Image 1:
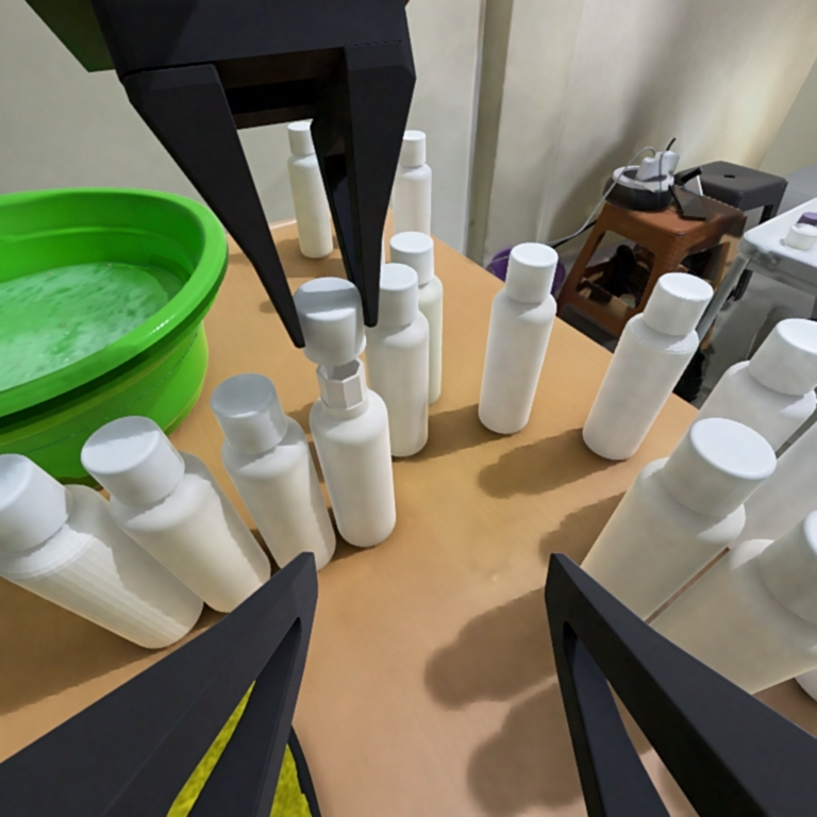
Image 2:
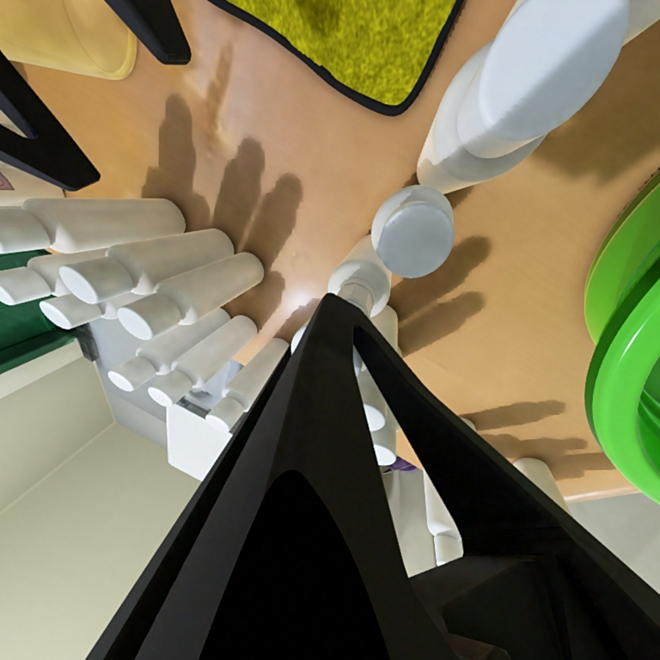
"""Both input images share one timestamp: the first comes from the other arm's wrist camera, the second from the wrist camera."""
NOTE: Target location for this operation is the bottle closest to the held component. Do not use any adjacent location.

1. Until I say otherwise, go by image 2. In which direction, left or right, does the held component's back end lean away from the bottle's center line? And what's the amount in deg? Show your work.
Leading end at (343, 327)
10 mm back along its center line: (335, 339)
If it were straight, that would be at (337, 341)
The difference has a component of 2.2 px left
At about 2.66 px/mm, that's 2.2 / 2.66 = 0.8 mm
Its back end leans asin(0.8 / 10) = 5° that way, so its leading end points right
Answer: 5° left

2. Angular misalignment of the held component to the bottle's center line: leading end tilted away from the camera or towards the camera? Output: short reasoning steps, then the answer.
If it were straight, the held component would be seen about 34° from end-on
It's seen about 31° from end-on
Its back end leans 34 - 31 = 3° towards the camera, so its leading end points away from the camera
Answer: away

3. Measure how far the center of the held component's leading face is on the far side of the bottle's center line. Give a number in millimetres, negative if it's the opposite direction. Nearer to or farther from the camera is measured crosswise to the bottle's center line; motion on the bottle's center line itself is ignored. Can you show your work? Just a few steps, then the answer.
Image 2: leading end at (343, 327), bottle at (348, 315)
Image 1: leading end at (334, 343), bottle at (339, 367)
Let g be the gap along the axis, d the offset away from image 2's camera, and s the offset to the right in image 2
s ≈ 0.1 mm
In image 2 it looks 5.7 mm out along the axis: 0.5 g + 0.87 d = 5.7
In image 1 it looks 9.4 mm out along the axis: 0.76 g + 0.33 d + 0.56 s = 9.4
Solving: g = 12.6 mm, d = -0.7 mm
Answer: -0.7
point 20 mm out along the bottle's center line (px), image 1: (332, 327)
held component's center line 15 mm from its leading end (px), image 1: (328, 314)
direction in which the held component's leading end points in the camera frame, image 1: [-0.01, 0.62, 0.79]
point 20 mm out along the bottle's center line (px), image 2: (338, 338)
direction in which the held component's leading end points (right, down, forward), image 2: [0.33, -0.45, 0.83]
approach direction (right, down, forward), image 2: [0.26, -0.52, 0.81]
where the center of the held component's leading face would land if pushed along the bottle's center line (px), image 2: (348, 314)
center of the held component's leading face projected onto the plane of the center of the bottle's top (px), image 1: (338, 367)

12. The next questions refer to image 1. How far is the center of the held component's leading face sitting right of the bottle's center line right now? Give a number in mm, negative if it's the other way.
-0.6
